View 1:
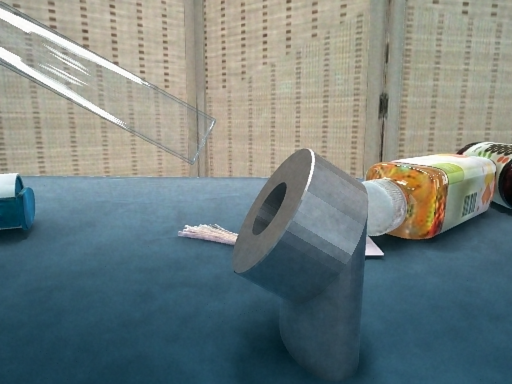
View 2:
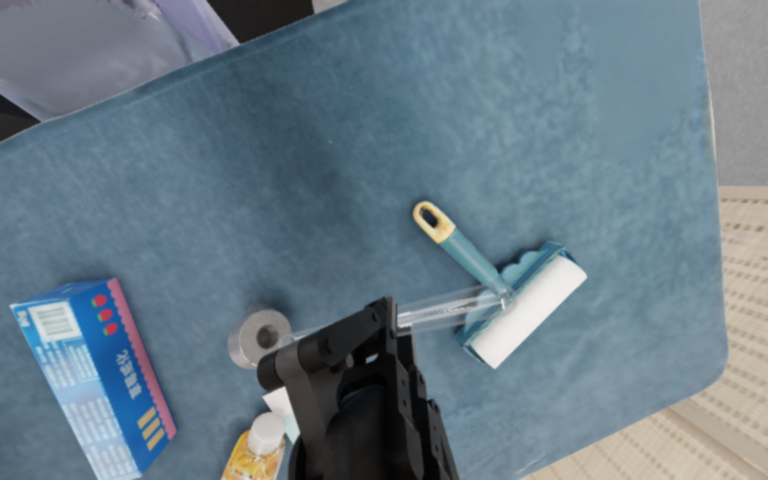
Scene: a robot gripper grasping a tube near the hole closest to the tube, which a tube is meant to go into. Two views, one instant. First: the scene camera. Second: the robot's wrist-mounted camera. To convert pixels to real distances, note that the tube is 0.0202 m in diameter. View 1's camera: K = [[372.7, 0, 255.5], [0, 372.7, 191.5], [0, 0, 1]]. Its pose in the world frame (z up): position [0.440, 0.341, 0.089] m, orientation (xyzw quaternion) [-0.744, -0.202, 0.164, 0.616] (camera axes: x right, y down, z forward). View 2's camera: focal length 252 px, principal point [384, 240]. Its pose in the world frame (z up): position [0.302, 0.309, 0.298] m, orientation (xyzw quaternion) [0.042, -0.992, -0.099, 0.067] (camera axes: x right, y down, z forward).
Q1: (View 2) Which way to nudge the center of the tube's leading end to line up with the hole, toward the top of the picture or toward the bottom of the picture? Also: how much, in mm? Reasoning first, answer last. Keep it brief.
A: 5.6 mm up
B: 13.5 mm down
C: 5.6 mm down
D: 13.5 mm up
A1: Leading end at [288, 345], hole at [267, 336]
Gap along the axis ≈ 33.0 mm
Pushed straight in, it lands at [269, 350]
Its miss has a component of 14.2 px toward the bottom of the picture
Scale that way ≈ 1.05 px/mm
Offset = 14.2 / 1.05 = 13.5 mm
Answer: D

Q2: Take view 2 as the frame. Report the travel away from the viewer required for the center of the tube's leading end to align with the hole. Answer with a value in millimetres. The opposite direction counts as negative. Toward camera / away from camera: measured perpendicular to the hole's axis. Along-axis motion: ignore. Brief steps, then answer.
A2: View 2: leading end at [288, 345], hole at [267, 336]
View 1: leading end at [204, 142], hole at [268, 208]
Let g be the gap along the axis, d the offset away from view 2's camera, and s the offset downward in view 2
s ≈ 13.6 mm
In view 2 it looks 14.8 mm out along the axis: 0.49 g + 0.87 d - 0.04 s = 14.8
In view 1 it looks 34.4 mm out along the axis: 0.96 g + 0.18 d + 0.21 s = 34.4
Solving: g = 33.0 mm, d = -1.0 mm
Answer: 1.0

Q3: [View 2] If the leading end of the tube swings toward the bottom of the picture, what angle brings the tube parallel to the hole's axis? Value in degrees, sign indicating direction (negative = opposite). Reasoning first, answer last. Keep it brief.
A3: Leading end at [288, 345]
50 mm back along its center line: [327, 337]
If it were straight, that would be at [322, 336]
The difference has a component of 1.4 px toward the bottom of the picture
At about 1.27 px/mm, that's 1.4 / 1.27 = 1.1 mm
Its rear end leans asin(1.1 / 50) = 1° that way, so its leading end points toward the top of the picture
Answer: 1

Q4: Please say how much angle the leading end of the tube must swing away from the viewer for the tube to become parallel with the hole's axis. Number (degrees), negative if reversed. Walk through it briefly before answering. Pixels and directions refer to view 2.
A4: Leading end at [288, 345]
50 mm back along its center line: [327, 337]
If it were straight, that would be at [322, 336]
The difference has a component of 4.2 px away from the viewer
At about 0.98 px/mm, that's 4.2 / 0.98 = 4.3 mm
Its rear end leans asin(4.3 / 50) = 5° that way, so its leading end points toward the viewer
Answer: 5
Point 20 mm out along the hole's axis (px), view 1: [224, 182]
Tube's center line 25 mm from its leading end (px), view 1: [145, 110]
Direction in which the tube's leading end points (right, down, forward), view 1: [0.87, 0.46, 0.15]
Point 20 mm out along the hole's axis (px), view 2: [278, 333]
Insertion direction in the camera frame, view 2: [-0.77, 0.37, 0.52]
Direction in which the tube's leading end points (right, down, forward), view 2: [-0.82, 0.34, 0.46]
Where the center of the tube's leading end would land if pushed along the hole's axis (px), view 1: [274, 185]
